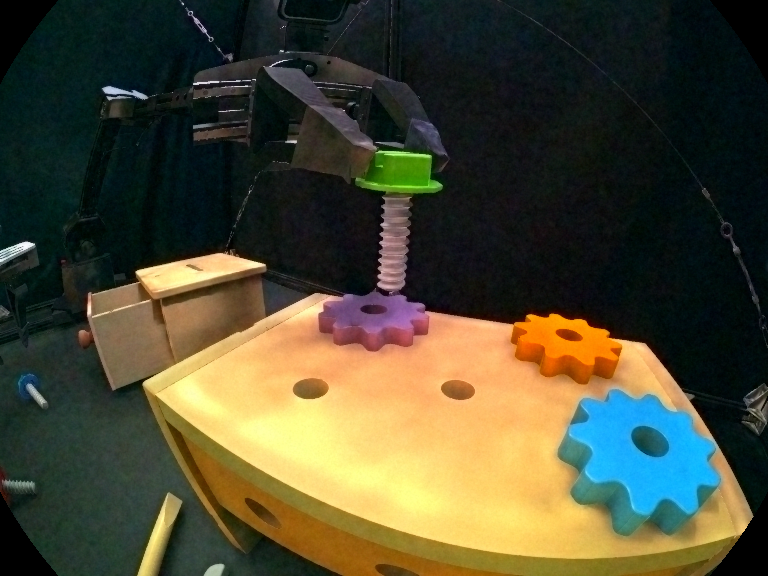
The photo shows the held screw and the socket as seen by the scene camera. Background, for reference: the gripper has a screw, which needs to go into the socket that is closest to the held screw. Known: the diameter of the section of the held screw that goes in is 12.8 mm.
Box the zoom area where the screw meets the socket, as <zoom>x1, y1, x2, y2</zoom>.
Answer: <zoom>300, 190, 470, 360</zoom>
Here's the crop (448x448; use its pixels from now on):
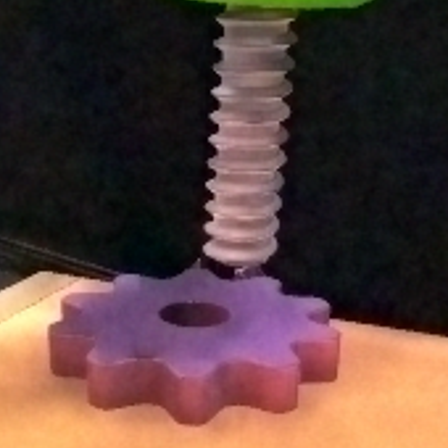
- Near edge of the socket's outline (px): (194, 327)

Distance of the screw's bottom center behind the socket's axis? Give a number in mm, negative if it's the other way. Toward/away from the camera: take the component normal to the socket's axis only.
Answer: -5.2

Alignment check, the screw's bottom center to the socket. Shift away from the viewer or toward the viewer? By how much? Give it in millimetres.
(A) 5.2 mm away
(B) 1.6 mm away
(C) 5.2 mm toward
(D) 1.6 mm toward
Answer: A
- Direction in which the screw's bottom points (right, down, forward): [-0.06, 0.87, 0.48]
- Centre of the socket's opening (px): (195, 313)
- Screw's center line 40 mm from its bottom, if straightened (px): (242, 21)
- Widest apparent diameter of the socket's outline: 71 px
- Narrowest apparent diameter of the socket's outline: 26 px
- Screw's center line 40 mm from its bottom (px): (251, 27)

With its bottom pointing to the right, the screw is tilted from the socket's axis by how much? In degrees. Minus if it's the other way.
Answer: -1.7
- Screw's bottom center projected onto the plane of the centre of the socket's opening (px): (232, 325)

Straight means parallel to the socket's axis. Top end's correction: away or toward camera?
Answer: away

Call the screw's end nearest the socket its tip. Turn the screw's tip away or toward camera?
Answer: toward
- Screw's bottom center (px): (235, 256)
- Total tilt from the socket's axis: 11.9°
